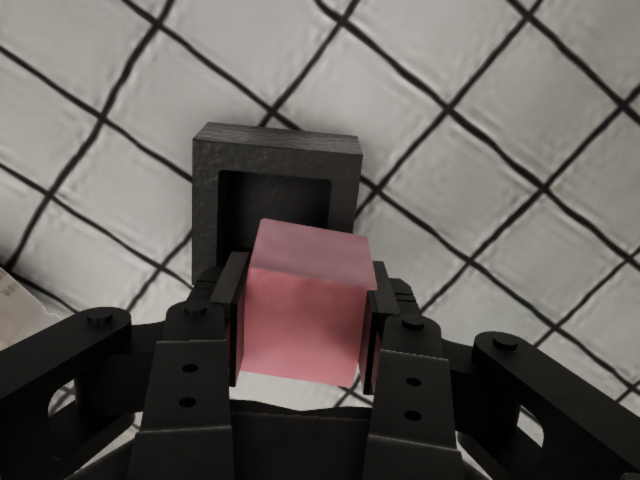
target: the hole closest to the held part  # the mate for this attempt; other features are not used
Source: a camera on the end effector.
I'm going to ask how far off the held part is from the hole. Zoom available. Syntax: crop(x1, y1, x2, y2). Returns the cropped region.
crop(140, 90, 430, 380)
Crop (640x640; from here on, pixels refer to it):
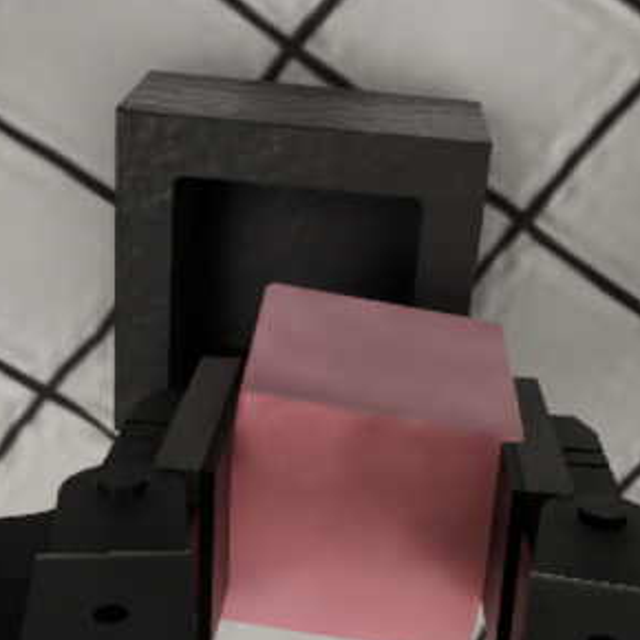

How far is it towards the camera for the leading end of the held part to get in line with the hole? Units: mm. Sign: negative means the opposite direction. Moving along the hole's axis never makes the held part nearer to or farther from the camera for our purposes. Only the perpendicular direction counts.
8.8

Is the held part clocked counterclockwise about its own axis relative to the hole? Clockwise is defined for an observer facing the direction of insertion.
no

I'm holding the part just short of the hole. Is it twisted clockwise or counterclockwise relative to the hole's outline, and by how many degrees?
Clockwise, 5 degrees.

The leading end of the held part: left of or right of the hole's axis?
right

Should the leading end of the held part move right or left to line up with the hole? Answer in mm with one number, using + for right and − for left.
-12.4

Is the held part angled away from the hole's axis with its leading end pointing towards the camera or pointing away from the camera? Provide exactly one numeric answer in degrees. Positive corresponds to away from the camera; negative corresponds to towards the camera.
-2

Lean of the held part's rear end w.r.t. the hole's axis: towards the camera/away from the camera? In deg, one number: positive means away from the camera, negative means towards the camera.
2
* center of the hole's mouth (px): (291, 300)
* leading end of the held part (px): (366, 402)
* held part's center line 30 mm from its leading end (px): (360, 521)
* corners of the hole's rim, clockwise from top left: (173, 175), (424, 198), (400, 414), (167, 395)
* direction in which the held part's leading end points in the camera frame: [0.00, -0.42, 0.91]
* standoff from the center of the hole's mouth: 13.3 mm
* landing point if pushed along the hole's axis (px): (367, 362)
